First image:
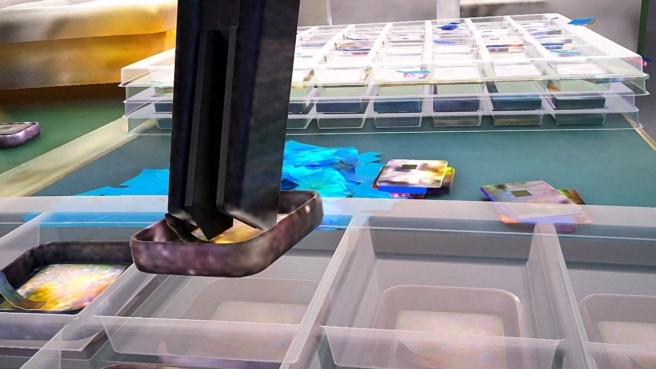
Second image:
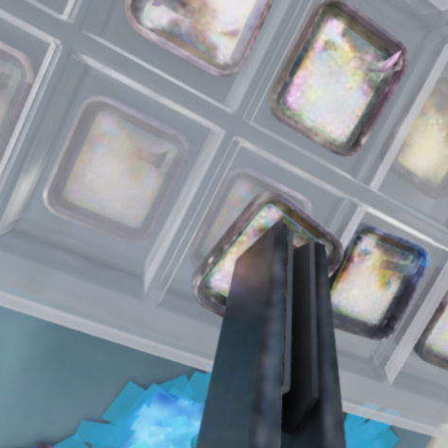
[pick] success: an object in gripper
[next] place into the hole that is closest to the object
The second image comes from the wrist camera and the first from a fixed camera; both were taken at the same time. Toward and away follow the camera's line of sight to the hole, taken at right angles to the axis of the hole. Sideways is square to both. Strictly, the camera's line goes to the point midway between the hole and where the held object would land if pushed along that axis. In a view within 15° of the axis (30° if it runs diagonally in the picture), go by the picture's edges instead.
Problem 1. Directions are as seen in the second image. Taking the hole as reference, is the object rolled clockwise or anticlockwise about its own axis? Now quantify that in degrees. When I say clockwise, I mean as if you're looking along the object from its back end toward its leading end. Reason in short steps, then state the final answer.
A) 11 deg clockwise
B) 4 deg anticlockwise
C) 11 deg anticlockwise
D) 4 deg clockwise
Across its leading end, its midline runs from [226, 308] to [305, 212]
Matched to the hole, that would run from [236, 313] to [296, 206]
So it's rolled about 11° clockwise
Answer: A
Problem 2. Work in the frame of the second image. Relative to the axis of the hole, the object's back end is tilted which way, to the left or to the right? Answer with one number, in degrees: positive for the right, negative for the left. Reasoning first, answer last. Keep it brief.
Leading end at [265, 261]
10 mm back along its center line: [272, 273]
If it were straight, that would be at [271, 271]
The difference has a component of 0.2 px to the right
At about 2.97 px/mm, that's 0.2 / 2.97 = 0.1 mm
Its back end leans asin(0.1 / 10) = 1° that way, so its leading end points to the left
Answer: 1
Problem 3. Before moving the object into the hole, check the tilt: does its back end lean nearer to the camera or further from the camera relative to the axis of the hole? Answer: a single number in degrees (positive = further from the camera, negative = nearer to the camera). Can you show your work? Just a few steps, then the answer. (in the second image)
Leading end at [265, 261]
10 mm back along its center line: [272, 273]
If it were straight, that would be at [271, 271]
The difference has a component of 2.8 px further from the camera
At about 2.69 px/mm, that's 2.8 / 2.69 = 1.0 mm
Its back end leans asin(1.0 / 10) = 6° that way, so its leading end points nearer to the camera
Answer: 6
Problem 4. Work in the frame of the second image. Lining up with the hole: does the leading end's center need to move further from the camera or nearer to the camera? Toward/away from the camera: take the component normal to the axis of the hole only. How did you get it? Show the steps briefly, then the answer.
The second image: leading end at [265, 261], hole at [261, 251]
The first image: leading end at [235, 245], hole at [241, 258]
Let g be the gap along the axis, d the offset away from the second image's camera, and s the offset to the right in the second image
s ≈ -0.5 mm
In the second image it looks 3.9 mm out along the axis: 0.37 g + 0.93 d = 3.9
In the first image it looks 3.9 mm out along the axis: 0.91 g + 0.34 d - 0.23 s = 3.9
Solving: g = 3.0 mm, d = 3.0 mm
Answer: Nearer
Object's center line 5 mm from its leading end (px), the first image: [232, 228]
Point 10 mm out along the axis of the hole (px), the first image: [237, 224]
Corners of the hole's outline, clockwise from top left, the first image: [94, 314], [202, 212], [352, 217], [299, 327]
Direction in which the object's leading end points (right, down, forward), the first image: [0.13, 0.96, 0.25]
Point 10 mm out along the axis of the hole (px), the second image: [266, 260]
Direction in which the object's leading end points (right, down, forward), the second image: [-0.30, -0.33, 0.90]
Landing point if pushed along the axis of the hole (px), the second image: [264, 258]
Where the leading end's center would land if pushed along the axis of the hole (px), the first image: [236, 255]
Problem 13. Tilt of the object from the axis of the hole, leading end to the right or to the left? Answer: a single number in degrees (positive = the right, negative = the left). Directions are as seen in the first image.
4
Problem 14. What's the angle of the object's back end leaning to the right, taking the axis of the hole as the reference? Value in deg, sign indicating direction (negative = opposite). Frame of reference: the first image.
-4
